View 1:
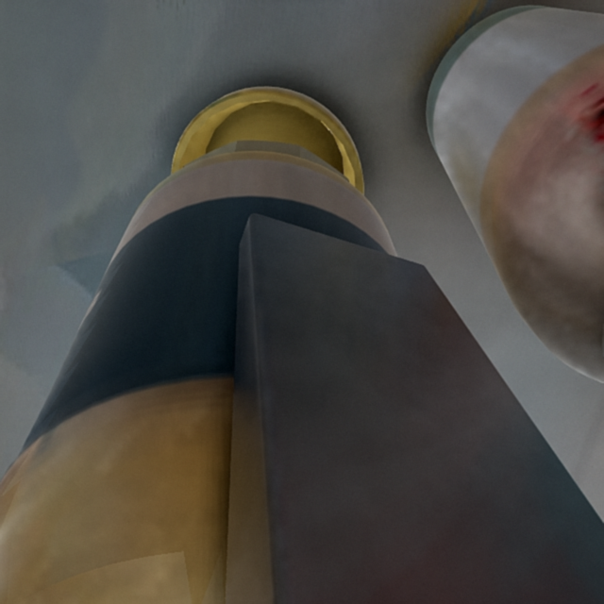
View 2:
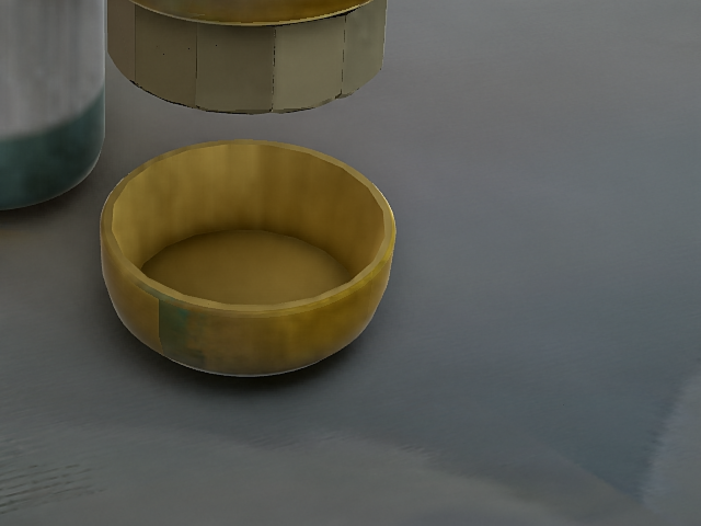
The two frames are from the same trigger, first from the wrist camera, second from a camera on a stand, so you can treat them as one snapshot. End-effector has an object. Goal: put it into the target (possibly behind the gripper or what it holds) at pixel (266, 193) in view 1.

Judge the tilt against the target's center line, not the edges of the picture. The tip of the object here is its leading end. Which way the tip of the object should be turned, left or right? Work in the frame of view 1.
It should be turned to the right.
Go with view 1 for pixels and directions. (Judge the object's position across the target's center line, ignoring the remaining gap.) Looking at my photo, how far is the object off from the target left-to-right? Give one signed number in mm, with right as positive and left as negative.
+3 mm
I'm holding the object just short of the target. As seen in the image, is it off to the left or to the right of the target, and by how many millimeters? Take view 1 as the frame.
To the right, 3 mm
